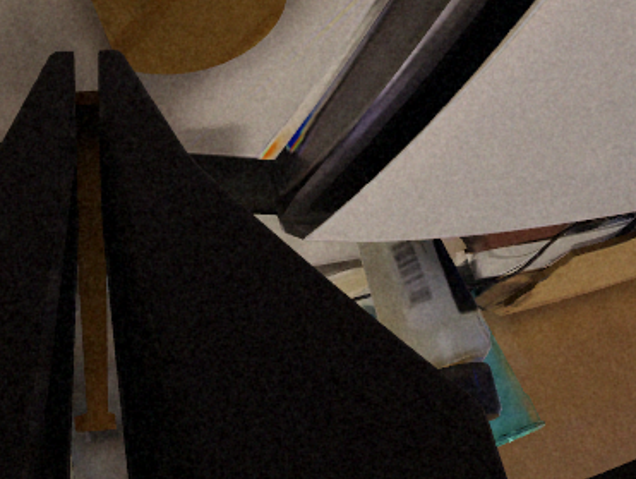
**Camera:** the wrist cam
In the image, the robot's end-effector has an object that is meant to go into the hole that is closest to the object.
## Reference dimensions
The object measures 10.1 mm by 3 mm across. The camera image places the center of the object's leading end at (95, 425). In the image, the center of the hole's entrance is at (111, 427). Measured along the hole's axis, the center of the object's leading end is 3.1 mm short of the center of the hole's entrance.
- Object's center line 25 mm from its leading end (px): (93, 382)
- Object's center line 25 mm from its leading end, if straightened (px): (85, 405)
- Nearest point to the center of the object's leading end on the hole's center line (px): (110, 424)
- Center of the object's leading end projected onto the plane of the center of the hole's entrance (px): (96, 427)

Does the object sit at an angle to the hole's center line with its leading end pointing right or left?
Left

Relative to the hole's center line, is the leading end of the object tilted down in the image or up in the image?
Down

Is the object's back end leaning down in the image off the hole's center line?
No
